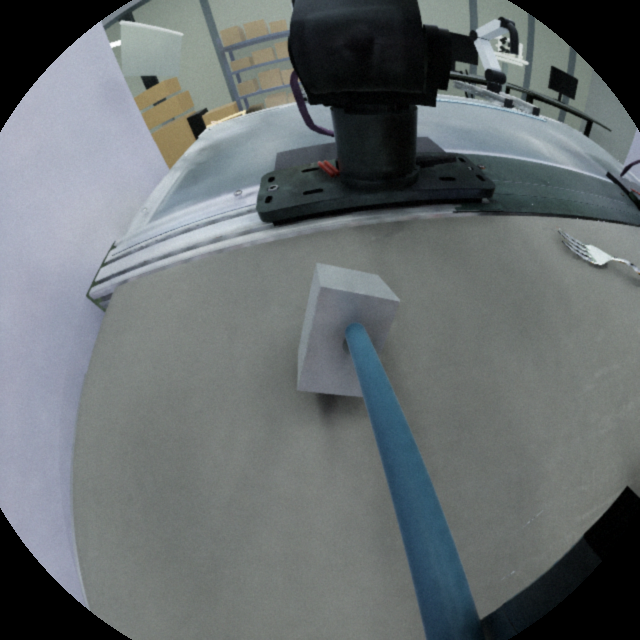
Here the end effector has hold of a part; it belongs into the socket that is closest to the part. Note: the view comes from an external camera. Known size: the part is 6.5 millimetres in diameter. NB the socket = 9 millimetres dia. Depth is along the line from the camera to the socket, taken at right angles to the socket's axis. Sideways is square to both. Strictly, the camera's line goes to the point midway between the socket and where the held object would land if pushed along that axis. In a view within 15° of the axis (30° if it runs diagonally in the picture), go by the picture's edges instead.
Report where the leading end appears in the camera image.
(354, 330)

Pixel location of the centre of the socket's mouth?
(355, 344)

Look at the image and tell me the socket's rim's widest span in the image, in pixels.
28

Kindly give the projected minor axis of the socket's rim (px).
23

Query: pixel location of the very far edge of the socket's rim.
(359, 355)

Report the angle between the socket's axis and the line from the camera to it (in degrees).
34

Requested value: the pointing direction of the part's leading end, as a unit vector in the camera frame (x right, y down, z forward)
[-0.05, -0.39, 0.92]

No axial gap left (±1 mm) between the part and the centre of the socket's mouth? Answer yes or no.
yes

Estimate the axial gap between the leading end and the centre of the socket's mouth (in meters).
0.000

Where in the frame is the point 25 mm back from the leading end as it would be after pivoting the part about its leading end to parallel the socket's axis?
(372, 382)

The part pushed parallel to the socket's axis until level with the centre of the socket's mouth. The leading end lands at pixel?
(354, 330)

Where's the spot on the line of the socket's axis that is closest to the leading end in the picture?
(356, 345)

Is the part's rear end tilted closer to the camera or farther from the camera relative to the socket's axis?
closer

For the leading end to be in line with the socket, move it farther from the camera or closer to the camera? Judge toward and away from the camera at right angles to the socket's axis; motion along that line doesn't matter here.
farther

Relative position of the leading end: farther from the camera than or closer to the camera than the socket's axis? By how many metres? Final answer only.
0.005 m closer

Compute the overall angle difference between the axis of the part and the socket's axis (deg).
4
